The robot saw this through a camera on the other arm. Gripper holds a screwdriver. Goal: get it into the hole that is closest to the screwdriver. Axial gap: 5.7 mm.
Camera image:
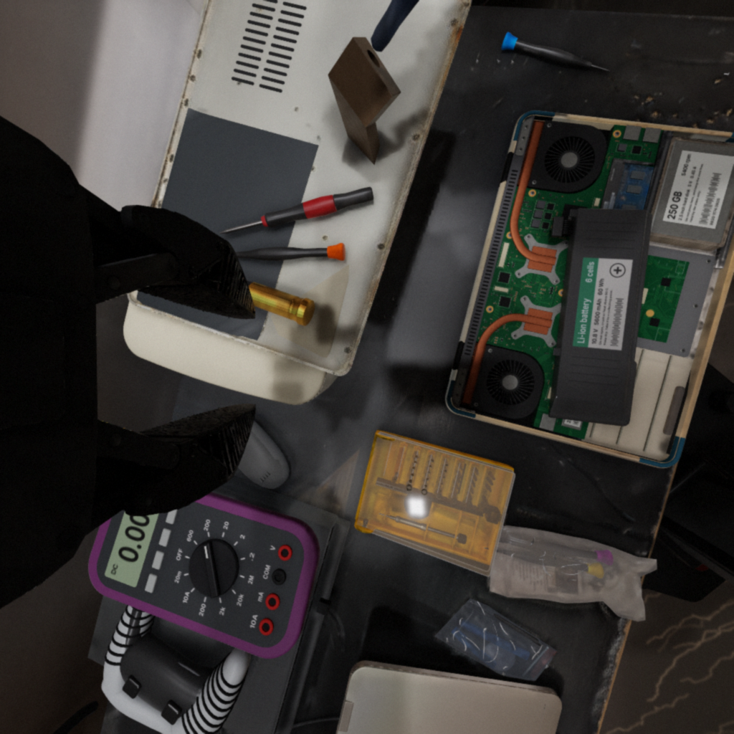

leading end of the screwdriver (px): (374, 48)
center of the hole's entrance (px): (373, 58)
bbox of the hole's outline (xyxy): [367, 49, 379, 67]
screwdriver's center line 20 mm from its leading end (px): (396, 13)
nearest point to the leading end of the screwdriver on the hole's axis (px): (379, 50)
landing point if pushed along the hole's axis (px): (368, 56)
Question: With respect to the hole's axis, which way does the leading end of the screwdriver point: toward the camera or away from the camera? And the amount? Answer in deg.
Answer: away, 4°
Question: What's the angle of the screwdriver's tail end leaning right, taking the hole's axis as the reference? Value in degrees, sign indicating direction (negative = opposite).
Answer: -4
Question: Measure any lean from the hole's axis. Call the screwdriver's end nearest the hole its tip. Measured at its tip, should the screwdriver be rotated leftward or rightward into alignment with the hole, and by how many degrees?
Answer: Leftward, 4°
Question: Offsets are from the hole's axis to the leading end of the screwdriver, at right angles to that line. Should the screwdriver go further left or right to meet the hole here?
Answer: right
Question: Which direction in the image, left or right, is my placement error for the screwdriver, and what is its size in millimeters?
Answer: Left, 3.2 mm
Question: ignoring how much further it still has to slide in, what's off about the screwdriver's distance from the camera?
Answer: it's too close
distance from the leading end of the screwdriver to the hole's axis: 8.0 mm
